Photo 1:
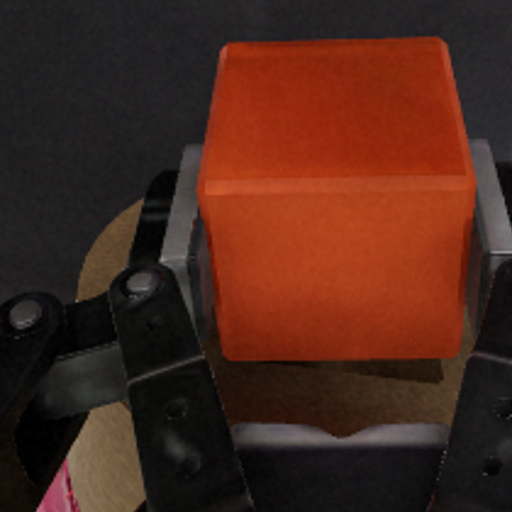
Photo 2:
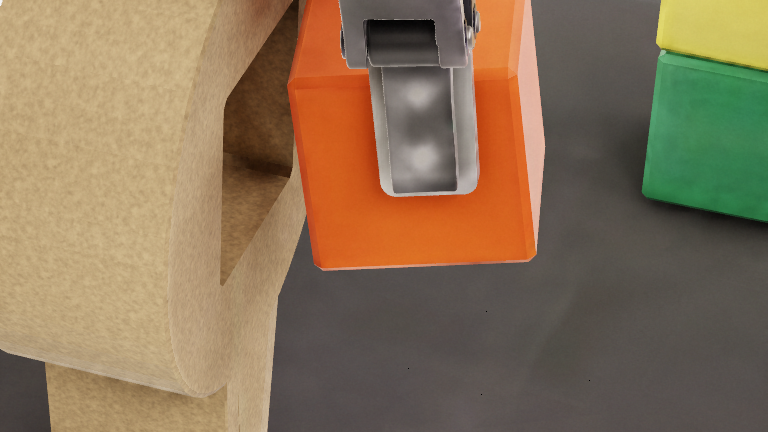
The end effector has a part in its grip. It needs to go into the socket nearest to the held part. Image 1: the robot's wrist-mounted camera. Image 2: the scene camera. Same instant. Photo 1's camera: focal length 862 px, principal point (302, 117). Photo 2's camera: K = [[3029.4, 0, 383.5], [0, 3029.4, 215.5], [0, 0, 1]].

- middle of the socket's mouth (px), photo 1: (329, 296)
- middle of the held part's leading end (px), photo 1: (338, 276)
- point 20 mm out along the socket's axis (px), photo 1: (345, 230)
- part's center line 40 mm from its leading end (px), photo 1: (335, 140)
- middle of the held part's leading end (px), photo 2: (312, 122)
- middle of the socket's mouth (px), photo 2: (259, 140)
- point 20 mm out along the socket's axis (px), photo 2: (343, 158)
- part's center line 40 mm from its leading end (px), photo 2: (488, 113)
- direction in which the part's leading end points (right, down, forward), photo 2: [-0.99, 0.05, 0.13]
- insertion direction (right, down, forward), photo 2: [-0.95, -0.21, 0.22]
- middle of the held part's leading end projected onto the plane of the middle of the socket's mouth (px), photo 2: (261, 111)
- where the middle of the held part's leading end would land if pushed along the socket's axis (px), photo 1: (329, 316)
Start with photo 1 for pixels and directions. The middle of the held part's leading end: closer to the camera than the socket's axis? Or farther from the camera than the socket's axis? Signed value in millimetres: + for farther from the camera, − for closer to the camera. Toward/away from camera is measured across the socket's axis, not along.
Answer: -7.4
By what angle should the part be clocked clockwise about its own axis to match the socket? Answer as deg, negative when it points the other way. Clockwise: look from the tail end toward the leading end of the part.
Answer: -1
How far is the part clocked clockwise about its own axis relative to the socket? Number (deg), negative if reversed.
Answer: +1
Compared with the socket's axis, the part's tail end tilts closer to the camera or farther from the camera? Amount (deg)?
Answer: closer, 12°
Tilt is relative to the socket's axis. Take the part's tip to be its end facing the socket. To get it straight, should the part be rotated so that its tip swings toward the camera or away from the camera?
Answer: Toward the camera
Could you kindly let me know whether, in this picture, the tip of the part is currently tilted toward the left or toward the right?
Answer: The tip is tilted toward the right.
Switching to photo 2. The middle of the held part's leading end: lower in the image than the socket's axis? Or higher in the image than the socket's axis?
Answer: higher
